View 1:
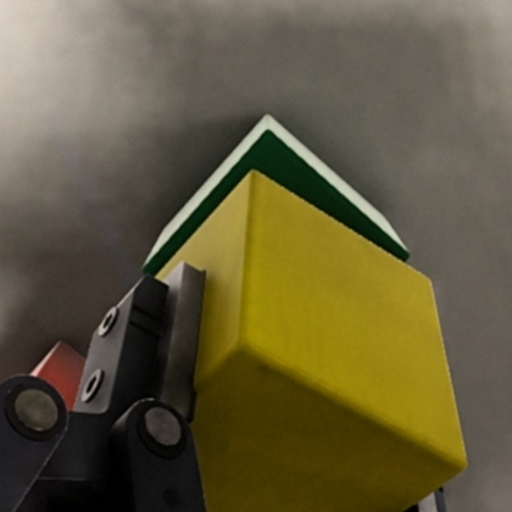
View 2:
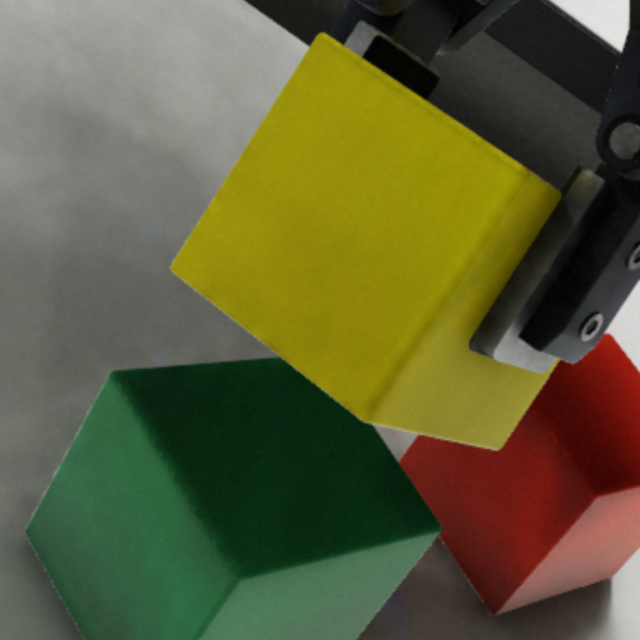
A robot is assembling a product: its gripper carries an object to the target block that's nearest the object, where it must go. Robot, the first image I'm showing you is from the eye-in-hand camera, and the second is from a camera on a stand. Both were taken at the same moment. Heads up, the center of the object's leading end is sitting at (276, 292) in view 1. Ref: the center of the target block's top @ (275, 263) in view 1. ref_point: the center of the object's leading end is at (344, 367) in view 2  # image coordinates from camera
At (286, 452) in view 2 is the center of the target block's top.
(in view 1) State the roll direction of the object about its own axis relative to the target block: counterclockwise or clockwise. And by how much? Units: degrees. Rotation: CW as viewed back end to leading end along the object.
5 degrees counterclockwise
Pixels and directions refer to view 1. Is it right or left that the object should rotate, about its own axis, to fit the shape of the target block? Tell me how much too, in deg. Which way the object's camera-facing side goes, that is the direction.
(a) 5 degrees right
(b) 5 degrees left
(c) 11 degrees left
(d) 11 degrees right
a
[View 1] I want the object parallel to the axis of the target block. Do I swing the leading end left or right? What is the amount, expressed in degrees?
1 degree left
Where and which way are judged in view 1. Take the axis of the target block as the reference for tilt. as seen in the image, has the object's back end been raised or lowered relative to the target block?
it's been lowered.
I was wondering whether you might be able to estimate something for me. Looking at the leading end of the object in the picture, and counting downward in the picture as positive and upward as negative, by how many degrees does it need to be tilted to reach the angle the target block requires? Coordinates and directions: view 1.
+26°
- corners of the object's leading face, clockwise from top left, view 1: (252, 166), (432, 278), (296, 397), (126, 306)
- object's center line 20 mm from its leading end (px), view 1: (275, 359)
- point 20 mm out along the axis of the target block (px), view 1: (276, 285)
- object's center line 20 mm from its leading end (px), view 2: (402, 277)
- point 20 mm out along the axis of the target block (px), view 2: (332, 384)
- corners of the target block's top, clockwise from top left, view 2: (107, 368), (325, 350), (447, 528), (237, 579)
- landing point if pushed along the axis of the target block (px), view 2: (287, 451)
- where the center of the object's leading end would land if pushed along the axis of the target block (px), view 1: (275, 265)
